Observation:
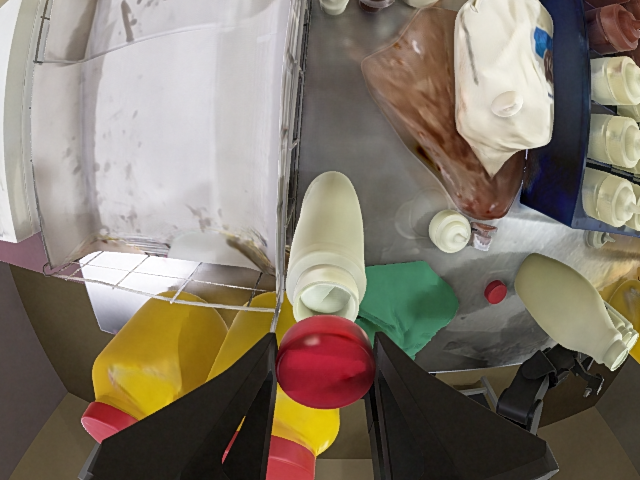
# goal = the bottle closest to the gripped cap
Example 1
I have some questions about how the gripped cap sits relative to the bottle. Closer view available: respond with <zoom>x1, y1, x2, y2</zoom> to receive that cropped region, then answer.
<zoom>260, 260, 440, 440</zoom>
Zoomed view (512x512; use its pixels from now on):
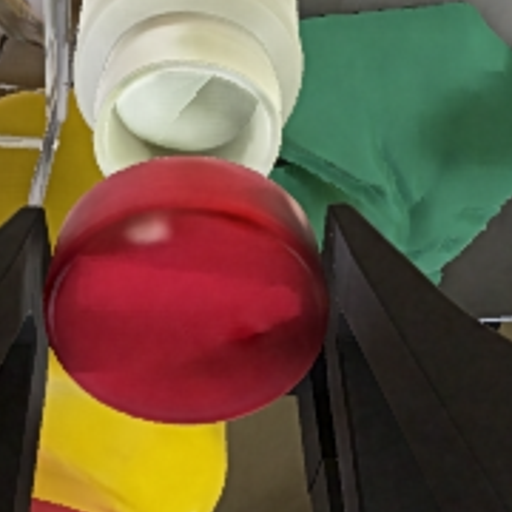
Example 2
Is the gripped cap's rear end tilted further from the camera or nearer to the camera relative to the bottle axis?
Nearer
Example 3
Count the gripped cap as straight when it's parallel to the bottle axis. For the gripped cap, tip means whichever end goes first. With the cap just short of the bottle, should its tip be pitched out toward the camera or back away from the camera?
Out toward the camera
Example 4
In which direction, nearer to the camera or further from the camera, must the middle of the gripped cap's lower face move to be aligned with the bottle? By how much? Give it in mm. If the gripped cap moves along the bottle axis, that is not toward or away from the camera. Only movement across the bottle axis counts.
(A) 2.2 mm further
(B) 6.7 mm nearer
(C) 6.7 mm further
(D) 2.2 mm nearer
D
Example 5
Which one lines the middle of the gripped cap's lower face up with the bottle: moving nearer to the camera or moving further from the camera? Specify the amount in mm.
Nearer, 2.2 mm
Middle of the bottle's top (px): (187, 143)
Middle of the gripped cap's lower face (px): (186, 272)
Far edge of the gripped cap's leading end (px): (185, 371)
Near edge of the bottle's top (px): (187, 59)
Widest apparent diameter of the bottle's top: 190 px
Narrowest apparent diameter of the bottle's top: 154 px
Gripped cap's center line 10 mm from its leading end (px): (186, 312)
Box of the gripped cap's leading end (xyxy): [54, 154, 319, 370]
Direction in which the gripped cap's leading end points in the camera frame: [0.03, -0.18, 0.98]
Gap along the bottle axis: 29.9 mm
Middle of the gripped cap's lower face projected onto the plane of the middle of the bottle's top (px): (187, 153)
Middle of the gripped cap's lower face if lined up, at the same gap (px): (186, 261)
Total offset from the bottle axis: 2.2 mm
